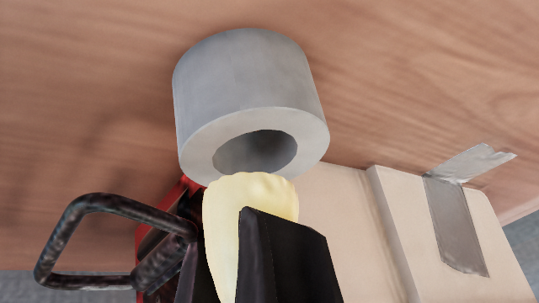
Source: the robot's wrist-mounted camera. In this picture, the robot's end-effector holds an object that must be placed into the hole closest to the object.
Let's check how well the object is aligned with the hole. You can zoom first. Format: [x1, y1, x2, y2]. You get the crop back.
[150, 60, 340, 250]
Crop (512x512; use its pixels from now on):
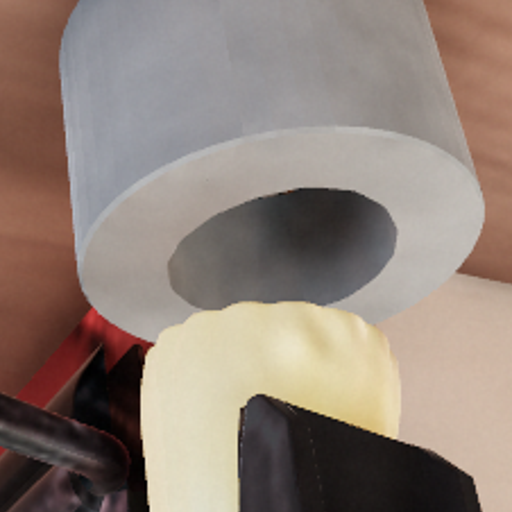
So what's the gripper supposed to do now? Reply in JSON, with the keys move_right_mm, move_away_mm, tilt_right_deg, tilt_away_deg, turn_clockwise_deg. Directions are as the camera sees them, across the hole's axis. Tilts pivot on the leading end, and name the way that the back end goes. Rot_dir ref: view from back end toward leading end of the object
{"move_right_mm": 3.8, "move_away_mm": 9.7, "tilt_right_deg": 11, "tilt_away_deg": 2, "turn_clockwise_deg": 0}
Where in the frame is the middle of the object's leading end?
[275, 360]
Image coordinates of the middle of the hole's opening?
[286, 257]
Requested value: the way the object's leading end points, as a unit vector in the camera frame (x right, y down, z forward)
[0.01, -0.84, 0.54]
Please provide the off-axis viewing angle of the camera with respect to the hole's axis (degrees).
59 deg
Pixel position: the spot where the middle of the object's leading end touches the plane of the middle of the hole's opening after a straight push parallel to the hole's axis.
[250, 225]
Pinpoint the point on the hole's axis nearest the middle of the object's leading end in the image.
[311, 386]
